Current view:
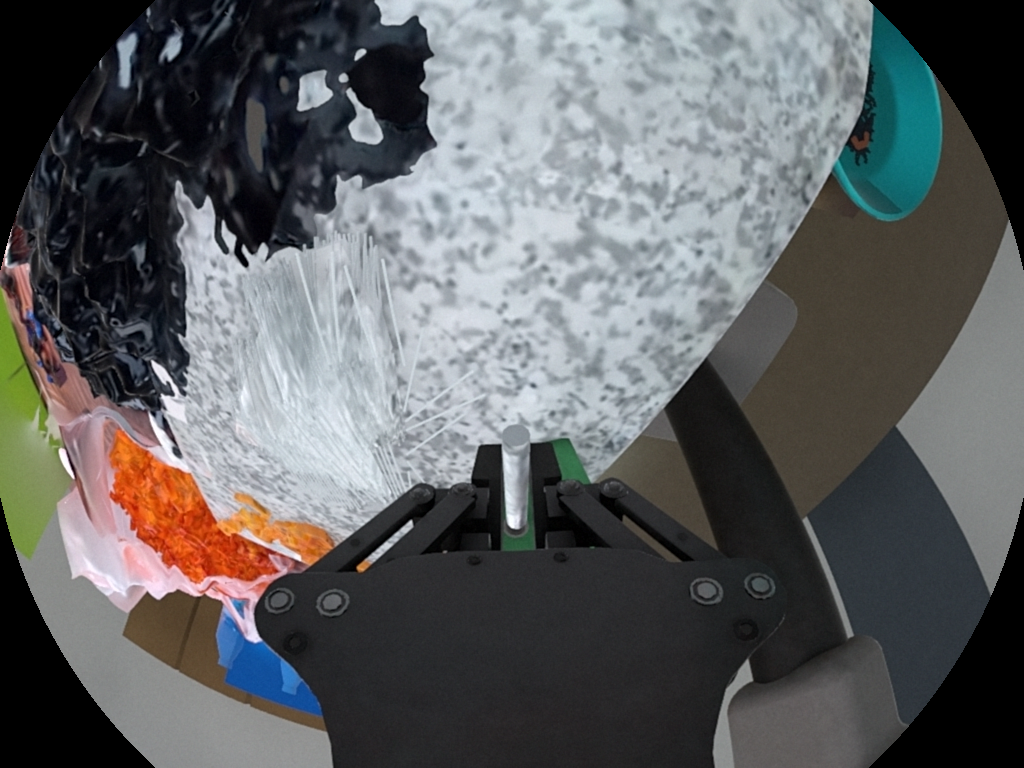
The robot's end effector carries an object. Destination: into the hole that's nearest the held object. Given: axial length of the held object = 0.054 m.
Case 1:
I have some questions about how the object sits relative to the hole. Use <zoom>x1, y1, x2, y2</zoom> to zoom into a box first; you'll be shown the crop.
<zoom>460, 480, 580, 600</zoom>
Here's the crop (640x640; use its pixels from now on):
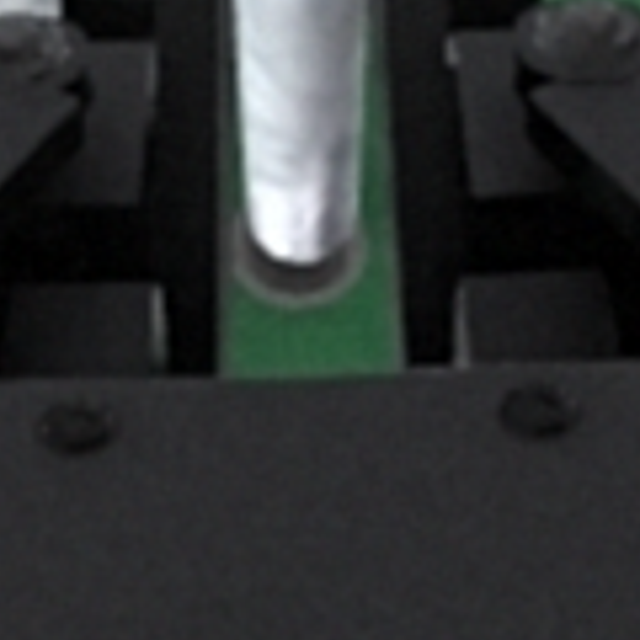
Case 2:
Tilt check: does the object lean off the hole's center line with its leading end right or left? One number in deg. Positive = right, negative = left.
0.0
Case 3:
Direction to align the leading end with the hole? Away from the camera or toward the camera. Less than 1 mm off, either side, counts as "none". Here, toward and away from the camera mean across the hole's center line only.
away
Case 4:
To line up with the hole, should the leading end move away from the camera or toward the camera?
away
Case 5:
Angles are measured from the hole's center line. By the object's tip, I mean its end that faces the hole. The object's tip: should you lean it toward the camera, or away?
toward
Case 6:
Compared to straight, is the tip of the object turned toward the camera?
No
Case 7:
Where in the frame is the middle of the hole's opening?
(297, 246)
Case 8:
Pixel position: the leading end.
(302, 213)
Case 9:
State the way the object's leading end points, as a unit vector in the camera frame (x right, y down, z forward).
[0.01, 0.73, 0.68]
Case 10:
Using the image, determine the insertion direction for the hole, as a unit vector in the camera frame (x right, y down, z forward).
[0.02, 0.78, 0.62]
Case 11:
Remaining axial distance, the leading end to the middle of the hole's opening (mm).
9 mm
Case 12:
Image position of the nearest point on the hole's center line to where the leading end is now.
(297, 189)
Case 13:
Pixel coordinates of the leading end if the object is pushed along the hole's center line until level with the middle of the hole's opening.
(303, 269)
